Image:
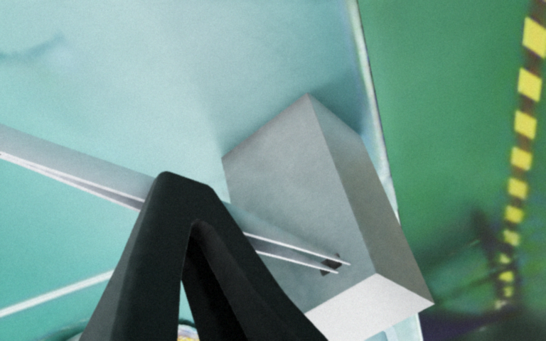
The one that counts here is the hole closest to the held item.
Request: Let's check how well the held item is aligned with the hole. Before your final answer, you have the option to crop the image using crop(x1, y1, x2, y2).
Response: crop(240, 191, 390, 341)
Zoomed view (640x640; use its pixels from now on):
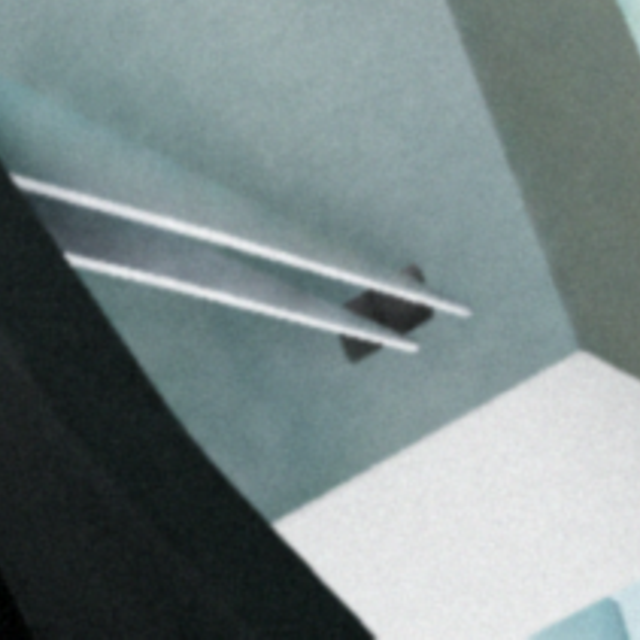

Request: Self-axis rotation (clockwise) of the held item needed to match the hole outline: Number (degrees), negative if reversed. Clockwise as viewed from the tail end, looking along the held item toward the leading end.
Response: -3

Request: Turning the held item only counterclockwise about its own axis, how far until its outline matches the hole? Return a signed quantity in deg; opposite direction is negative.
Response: 3

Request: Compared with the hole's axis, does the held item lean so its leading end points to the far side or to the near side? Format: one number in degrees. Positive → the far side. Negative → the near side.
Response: -9

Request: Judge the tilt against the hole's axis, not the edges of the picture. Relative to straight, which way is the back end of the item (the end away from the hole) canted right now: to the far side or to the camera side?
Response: Far side

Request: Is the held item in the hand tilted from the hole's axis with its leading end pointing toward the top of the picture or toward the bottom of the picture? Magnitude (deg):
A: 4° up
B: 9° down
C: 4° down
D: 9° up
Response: A

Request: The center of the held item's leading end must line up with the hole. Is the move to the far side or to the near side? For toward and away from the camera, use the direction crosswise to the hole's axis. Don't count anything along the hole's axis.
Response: far side

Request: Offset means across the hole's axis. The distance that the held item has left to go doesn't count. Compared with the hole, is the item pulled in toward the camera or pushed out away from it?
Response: Pulled in
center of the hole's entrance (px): [383, 313]
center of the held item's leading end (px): [441, 328]
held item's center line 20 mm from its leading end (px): [234, 251]
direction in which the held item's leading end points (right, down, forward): [0.74, 0.35, 0.57]
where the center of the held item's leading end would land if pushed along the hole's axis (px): [464, 340]
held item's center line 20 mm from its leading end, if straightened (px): [274, 245]
